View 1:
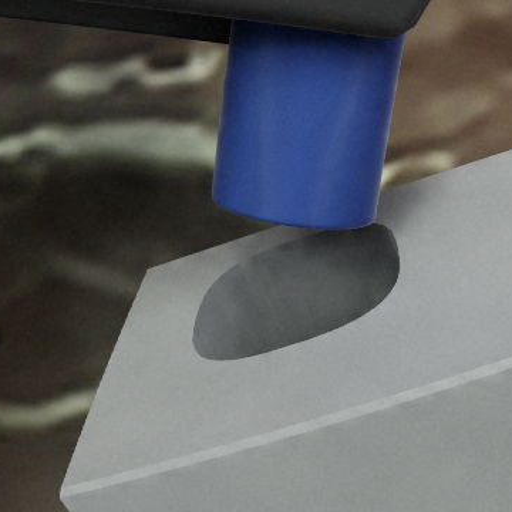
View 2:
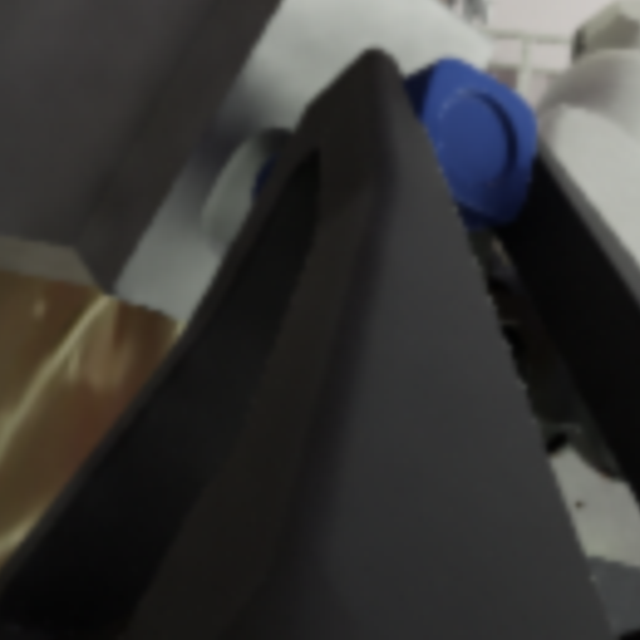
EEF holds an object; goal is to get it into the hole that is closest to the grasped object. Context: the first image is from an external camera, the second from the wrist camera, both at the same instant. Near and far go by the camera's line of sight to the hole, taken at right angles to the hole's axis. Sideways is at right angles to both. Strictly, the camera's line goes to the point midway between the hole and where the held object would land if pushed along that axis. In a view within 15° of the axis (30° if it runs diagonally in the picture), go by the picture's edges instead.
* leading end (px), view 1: [293, 208]
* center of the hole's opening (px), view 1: [294, 285]
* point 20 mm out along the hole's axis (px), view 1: [216, 96]
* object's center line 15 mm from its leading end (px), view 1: [316, 49]
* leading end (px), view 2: [302, 202]
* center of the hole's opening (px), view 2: [277, 204]
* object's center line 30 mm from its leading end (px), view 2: [428, 156]
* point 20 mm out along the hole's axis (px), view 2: [345, 257]
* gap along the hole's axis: 7.2 mm
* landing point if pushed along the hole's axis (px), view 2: [280, 185]
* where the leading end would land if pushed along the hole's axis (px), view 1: [319, 271]

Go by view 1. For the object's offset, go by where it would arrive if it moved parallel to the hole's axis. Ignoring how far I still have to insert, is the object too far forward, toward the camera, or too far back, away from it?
It's too far back.

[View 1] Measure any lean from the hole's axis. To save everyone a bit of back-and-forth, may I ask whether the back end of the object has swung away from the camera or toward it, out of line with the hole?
Away

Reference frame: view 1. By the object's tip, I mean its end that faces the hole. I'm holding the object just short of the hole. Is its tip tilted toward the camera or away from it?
Toward the camera.
